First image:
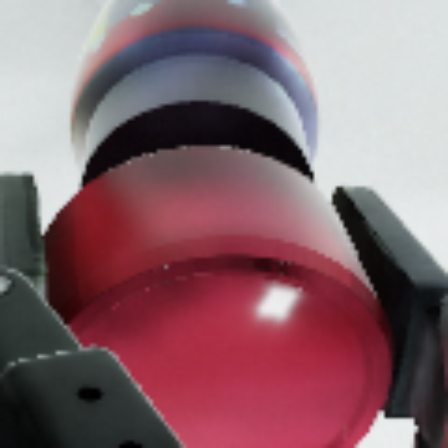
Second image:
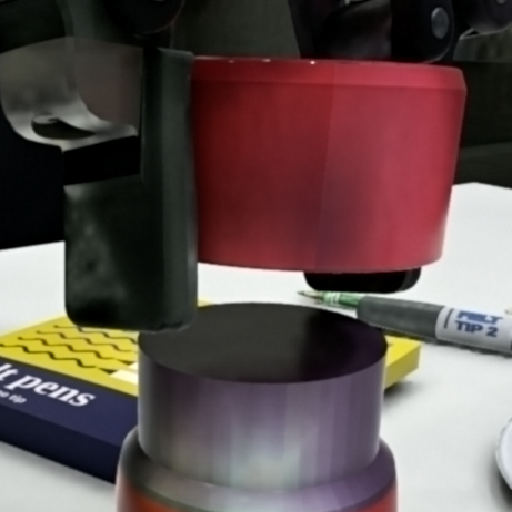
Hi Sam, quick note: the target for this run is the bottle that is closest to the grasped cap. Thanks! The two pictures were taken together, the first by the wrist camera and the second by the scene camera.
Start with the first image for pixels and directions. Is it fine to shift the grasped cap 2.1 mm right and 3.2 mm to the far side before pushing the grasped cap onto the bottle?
No. That move goes the wrong way. Swing the grasped cap's rear end 5.6 degrees left, pivoting on its leading end. Shift the grasped cap 2.1 mm right and 3.2 mm to the near side. Then push it straight on.
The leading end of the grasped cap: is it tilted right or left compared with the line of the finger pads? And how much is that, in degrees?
right, 1.0 degrees
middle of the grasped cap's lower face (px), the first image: x=186, y=277
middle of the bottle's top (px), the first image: x=195, y=204
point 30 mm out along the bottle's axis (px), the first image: x=202, y=315
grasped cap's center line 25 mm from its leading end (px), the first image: x=208, y=383
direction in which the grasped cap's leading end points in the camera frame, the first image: [0.04, -0.50, 0.87]
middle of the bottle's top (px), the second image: x=260, y=337
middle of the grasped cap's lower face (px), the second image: x=275, y=244
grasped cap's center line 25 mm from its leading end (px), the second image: x=290, y=80
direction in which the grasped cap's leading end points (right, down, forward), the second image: [-0.03, 0.95, 0.30]
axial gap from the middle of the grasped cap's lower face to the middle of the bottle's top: 16.7 mm
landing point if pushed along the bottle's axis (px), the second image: x=270, y=343
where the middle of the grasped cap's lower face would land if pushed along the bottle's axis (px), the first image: x=184, y=219
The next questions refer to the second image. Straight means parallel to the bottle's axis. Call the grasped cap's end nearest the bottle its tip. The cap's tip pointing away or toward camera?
toward
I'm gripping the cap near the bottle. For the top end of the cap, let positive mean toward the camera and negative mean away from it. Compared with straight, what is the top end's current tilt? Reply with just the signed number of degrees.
-5.2
